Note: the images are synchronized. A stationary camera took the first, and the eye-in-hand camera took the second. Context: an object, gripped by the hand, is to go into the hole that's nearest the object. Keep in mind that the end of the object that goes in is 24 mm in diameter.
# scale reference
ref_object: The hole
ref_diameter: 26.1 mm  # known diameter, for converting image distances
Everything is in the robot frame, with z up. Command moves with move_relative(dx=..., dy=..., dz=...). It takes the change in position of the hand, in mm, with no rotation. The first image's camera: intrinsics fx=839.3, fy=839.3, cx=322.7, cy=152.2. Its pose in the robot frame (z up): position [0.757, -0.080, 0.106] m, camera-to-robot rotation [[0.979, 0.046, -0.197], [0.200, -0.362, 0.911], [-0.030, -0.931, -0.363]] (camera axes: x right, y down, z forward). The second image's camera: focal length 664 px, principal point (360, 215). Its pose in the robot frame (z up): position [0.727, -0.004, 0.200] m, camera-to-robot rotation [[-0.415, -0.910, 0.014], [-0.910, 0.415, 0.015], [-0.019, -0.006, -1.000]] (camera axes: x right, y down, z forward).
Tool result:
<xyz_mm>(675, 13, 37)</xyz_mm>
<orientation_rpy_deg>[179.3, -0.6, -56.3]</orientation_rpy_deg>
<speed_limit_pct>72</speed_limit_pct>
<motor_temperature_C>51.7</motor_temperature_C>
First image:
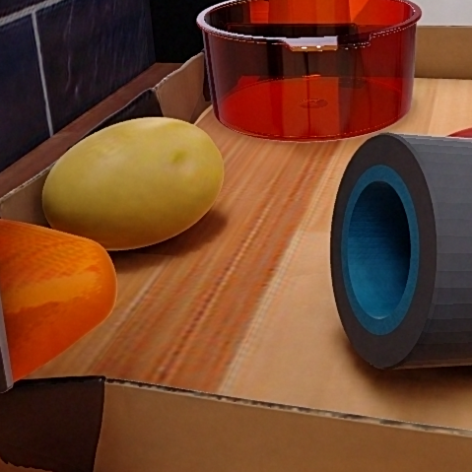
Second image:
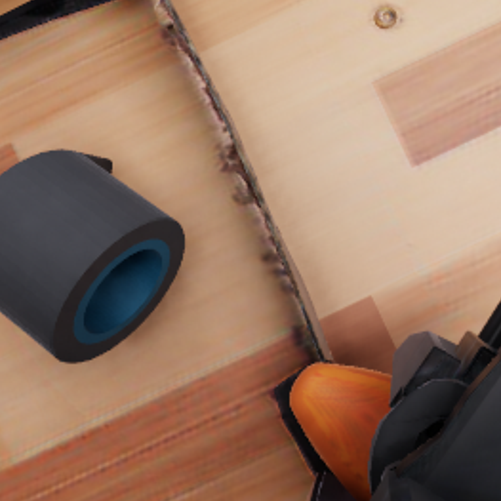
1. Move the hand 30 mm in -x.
move_relative(dx=-30, dy=0, dz=0)

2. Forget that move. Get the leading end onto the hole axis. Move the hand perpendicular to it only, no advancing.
move_relative(dx=-4, dy=7, dz=2)

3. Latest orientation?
[179.3, -0.6, -56.3]
